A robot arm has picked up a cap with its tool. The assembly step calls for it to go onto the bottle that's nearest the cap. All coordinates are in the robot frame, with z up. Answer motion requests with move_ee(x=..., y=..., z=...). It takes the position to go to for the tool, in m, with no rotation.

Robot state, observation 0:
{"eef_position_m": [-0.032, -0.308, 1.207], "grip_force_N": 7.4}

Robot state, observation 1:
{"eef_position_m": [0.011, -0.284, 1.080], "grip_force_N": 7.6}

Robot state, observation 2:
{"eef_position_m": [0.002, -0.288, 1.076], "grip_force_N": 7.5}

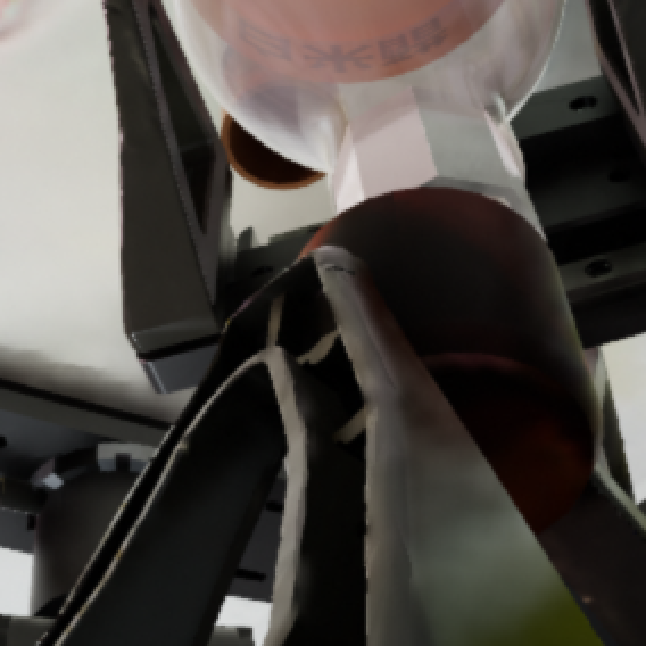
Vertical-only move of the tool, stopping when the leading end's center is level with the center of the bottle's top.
move_ee(x=0.002, y=-0.288, z=1.061)

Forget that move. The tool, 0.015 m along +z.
move_ee(x=0.002, y=-0.288, z=1.091)
